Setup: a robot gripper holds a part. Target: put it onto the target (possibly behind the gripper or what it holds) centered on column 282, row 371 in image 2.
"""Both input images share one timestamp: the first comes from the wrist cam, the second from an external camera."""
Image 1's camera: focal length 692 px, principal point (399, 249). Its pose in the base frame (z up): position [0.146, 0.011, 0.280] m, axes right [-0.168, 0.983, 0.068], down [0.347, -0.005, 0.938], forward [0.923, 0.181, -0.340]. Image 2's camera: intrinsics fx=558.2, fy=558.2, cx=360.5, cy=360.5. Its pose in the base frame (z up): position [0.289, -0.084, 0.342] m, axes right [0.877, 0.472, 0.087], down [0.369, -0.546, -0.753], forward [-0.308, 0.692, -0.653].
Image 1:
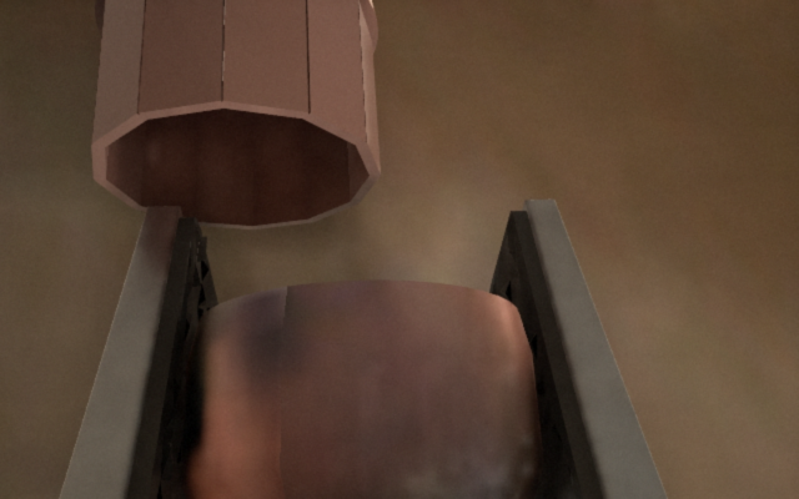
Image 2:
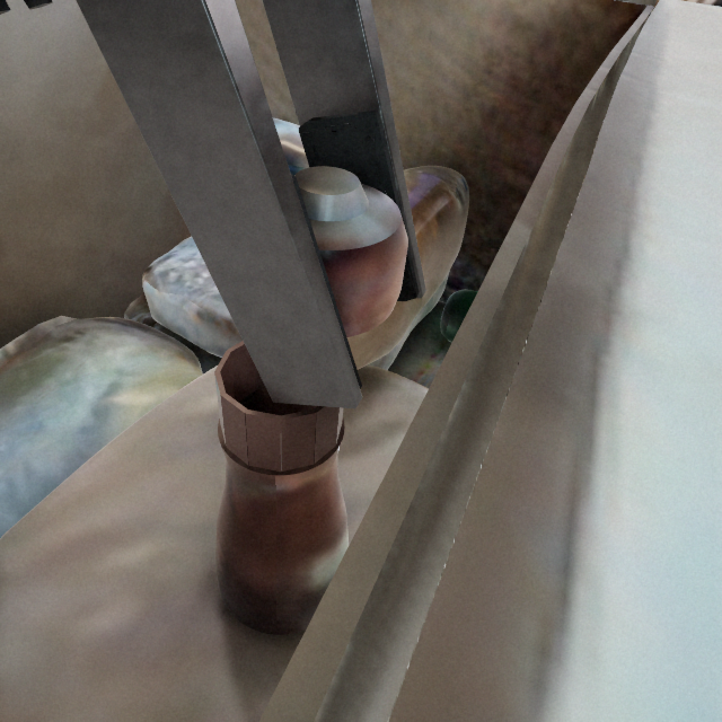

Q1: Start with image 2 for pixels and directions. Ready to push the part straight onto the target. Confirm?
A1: Not yet. Shift the part 10.1 mm left and 10.6 mm to the near side. Then push it straight on.
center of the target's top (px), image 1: (241, 177)
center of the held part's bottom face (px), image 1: (361, 327)
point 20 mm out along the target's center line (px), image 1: (240, 335)
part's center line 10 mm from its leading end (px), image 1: (363, 410)
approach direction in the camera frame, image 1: [-0.07, -0.94, 0.34]
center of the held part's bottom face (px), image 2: (322, 291)
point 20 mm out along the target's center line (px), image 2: (281, 310)
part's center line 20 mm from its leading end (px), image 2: (325, 222)
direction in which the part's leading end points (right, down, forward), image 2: [-0.08, 0.74, 0.67]
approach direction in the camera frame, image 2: [-0.09, 0.75, 0.65]
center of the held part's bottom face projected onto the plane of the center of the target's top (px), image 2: (319, 346)
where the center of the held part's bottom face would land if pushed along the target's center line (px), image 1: (354, 188)
